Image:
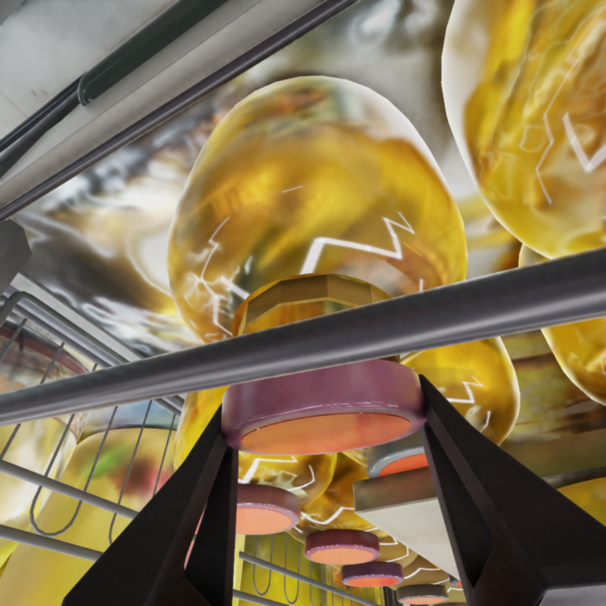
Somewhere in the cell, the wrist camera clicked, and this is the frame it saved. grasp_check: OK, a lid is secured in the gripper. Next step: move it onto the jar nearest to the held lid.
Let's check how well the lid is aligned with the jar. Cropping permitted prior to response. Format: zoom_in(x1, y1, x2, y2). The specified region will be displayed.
zoom_in(150, 190, 490, 530)
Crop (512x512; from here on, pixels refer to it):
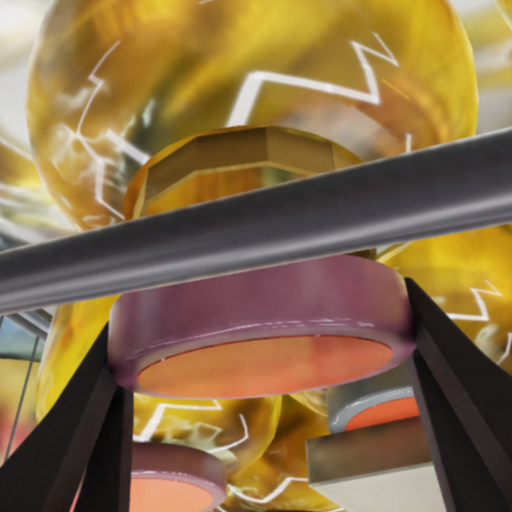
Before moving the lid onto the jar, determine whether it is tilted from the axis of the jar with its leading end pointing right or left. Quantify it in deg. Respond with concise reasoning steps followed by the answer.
Leading end at [258, 309]
10 mm back along its center line: [262, 350]
If it were straight, that would be at [259, 346]
The difference has a component of 3.2 px right
At about 4.2 px/mm, that's 3.2 / 4.2 = 0.8 mm
Its back end leans asin(0.8 / 10) = 5° that way, so its leading end points left
Final answer: 5° left
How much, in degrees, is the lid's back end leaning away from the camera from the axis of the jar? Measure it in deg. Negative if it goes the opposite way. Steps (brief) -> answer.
If it were straight, the lid would be seen about 59° from end-on
It's seen about 73° from end-on
Its back end leans 73 - 59 = 14° away from the camera, so its leading end points towards the camera
Final answer: 14
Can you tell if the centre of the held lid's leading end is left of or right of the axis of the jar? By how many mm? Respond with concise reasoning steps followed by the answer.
Leading end at [258, 309], jar at [255, 248]
Gap along the axis ≈ 12.2 mm
Pushed straight on, it lands at [256, 268]
Its miss has a component of 1.2 px right
Scale that way ≈ 3.89 px/mm
Offset = 1.2 / 3.89 = 0.3 mm
Final answer: 0.3 mm right
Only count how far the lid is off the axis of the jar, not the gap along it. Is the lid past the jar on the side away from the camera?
Yes
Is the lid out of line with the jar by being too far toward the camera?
No
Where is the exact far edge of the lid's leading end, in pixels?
[257, 346]
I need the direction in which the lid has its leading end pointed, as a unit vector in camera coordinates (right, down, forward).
[-0.09, -0.86, 0.51]
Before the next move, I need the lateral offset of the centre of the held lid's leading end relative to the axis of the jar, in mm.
8.8
